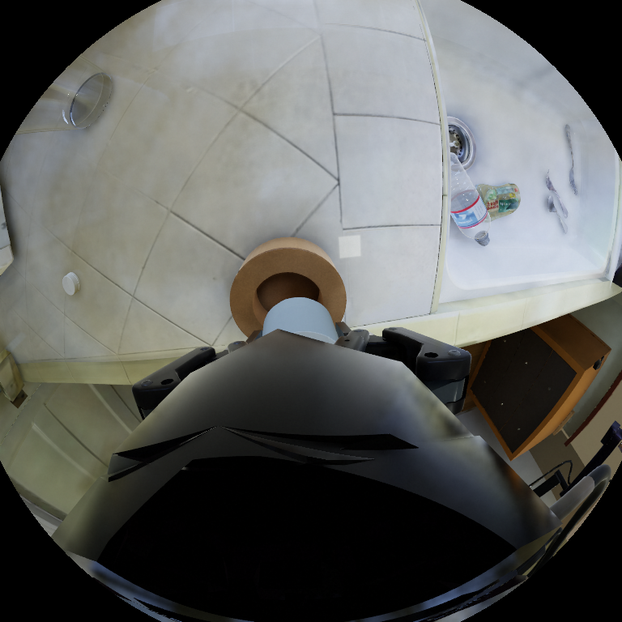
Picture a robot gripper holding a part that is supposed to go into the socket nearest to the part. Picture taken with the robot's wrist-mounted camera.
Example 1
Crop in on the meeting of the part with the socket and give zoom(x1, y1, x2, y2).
zoom(250, 240, 400, 390)
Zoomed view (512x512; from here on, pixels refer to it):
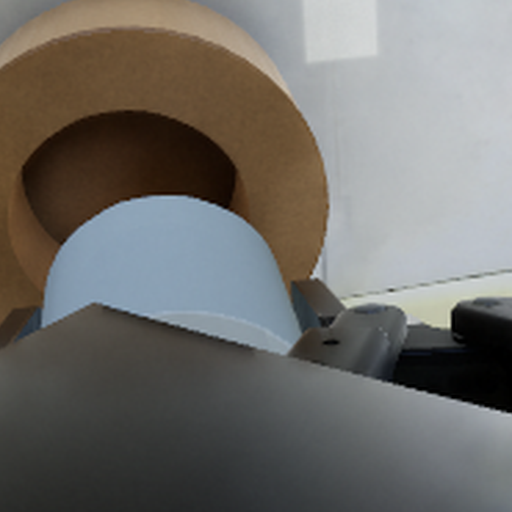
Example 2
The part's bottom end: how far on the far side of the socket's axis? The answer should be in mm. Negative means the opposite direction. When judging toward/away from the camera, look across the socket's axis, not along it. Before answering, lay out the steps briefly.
Leading end at (164, 301), socket at (129, 224)
Gap along the axis ≈ 9.9 mm
Pushed straight in, it lands at (162, 279)
Its miss has a component of 56.3 px farther from the camera
Scale that way ≈ 3.53 px/mm
Offset = 56.3 / 3.53 = 15.9 mm
Answer: 15.9
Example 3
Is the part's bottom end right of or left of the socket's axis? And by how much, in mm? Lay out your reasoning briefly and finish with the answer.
Leading end at (164, 301), socket at (129, 224)
Gap along the axis ≈ 9.9 mm
Pushed straight in, it lands at (162, 279)
Its miss has a component of 31.4 px right
Scale that way ≈ 4.1 px/mm
Offset = 31.4 / 4.1 = 7.7 mm
Answer: 7.7 mm right
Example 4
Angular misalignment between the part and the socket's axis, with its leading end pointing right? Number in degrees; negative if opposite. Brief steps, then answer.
Leading end at (164, 301)
10 mm back along its center line: (166, 325)
If it were straight, that would be at (165, 325)
The difference has a component of 1.0 px right
At about 4.38 px/mm, that's 1.0 / 4.38 = 0.2 mm
Its rear end leans asin(0.2 / 10) = 1° that way, so its leading end points left
Answer: -1
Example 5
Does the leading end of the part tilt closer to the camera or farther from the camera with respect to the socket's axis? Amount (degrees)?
1° farther
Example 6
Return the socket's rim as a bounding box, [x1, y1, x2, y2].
[7, 110, 249, 324]
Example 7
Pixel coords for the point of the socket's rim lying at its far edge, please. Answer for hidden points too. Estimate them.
(133, 324)
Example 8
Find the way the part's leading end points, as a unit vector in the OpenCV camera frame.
[-0.11, -0.47, 0.87]
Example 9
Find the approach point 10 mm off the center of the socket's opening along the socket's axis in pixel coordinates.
(129, 245)
